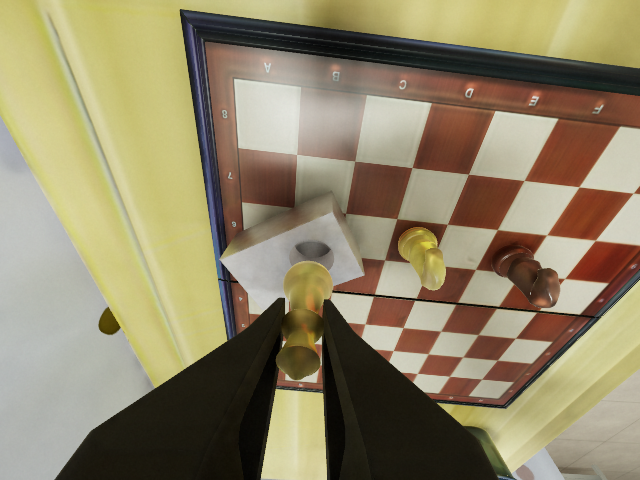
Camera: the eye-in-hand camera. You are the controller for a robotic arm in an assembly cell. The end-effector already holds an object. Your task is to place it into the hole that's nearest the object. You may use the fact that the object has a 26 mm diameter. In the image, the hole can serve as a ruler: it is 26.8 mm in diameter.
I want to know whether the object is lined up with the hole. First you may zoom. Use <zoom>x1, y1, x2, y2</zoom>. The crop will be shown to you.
<zoom>240, 200, 470, 430</zoom>
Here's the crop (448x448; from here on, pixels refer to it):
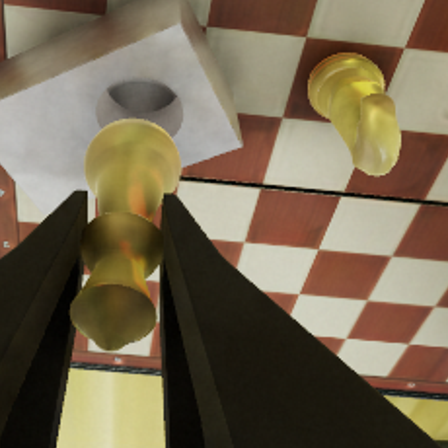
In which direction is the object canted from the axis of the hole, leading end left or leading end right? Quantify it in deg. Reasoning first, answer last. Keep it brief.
Leading end at (133, 155)
50 mm back along its center line: (113, 312)
If it were straight, that would be at (115, 330)
The difference has a component of 3.4 px left
At about 5.42 px/mm, that's 3.4 / 5.42 = 0.6 mm
Its tail end leans asin(0.6 / 50) = 1° that way, so its leading end points right
Answer: right, 1°
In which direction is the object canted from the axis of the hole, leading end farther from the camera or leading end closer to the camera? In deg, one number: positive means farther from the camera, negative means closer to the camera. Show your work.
If it were straight, the object would be seen about 41° from end-on
It's seen about 35° from end-on
Its tail end leans 41 - 35 = 6° closer to the camera, so its leading end points farther from the camera
Answer: 6
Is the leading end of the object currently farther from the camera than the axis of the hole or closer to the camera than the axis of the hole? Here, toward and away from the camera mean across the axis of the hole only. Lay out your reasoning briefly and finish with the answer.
Leading end at (133, 155), hole at (139, 114)
Gap along the axis ≈ 17.2 mm
Pushed straight in, it lands at (137, 119)
Its miss has a component of 4.5 px farther from the camera
Scale that way ≈ 2.65 px/mm
Offset = 4.5 / 2.65 = 1.7 mm
Answer: farther
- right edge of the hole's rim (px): (183, 119)
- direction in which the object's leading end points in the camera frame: [0.03, -0.42, 0.91]
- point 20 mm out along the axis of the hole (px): (135, 157)
